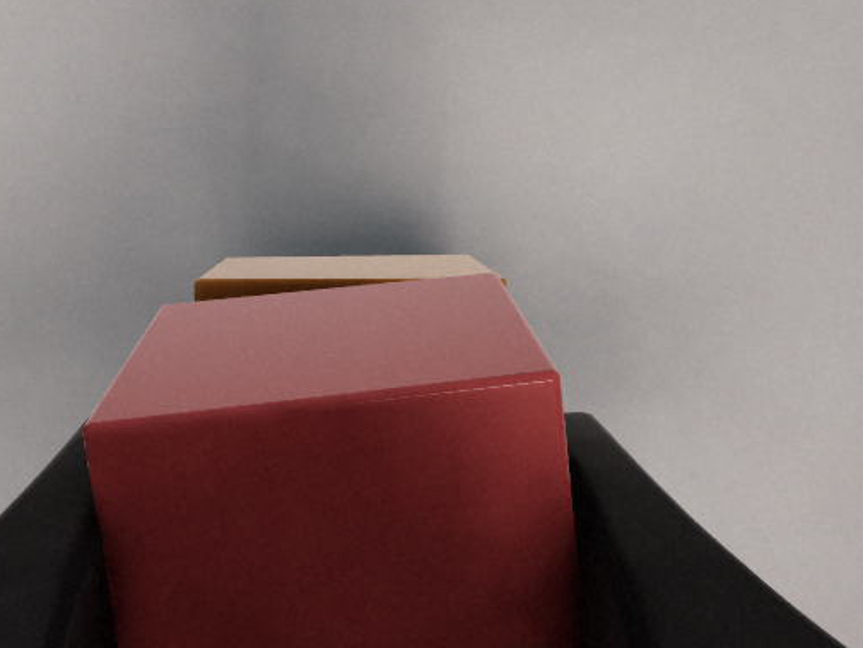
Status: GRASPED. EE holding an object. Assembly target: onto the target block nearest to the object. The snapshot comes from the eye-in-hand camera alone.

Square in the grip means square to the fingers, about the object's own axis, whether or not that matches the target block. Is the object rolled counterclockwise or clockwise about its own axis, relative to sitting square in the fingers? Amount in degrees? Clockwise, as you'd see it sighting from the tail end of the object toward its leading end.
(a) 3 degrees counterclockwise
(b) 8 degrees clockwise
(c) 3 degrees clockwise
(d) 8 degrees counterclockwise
d
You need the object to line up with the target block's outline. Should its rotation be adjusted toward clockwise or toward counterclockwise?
It should be adjusted toward clockwise.
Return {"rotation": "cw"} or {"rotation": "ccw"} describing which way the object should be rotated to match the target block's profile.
{"rotation": "cw"}
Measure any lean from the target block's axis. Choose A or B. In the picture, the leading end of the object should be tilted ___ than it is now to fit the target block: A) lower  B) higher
A
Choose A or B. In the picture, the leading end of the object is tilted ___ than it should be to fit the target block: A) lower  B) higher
B
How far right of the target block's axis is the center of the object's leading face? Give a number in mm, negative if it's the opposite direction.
-0.5
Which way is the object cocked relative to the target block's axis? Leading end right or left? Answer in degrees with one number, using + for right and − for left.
0
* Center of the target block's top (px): [351, 434]
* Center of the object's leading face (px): [348, 447]
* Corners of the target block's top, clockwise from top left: [191, 278], [509, 276], [508, 587], [195, 589]
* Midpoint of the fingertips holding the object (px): [346, 466]
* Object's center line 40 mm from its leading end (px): [349, 616]
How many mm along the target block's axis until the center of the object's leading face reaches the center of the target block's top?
Can't tell exactly from nearly end-on: about 0 to 13 mm. A look from the side would help.
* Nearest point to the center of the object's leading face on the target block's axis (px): [352, 450]
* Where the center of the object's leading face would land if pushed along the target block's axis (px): [347, 431]
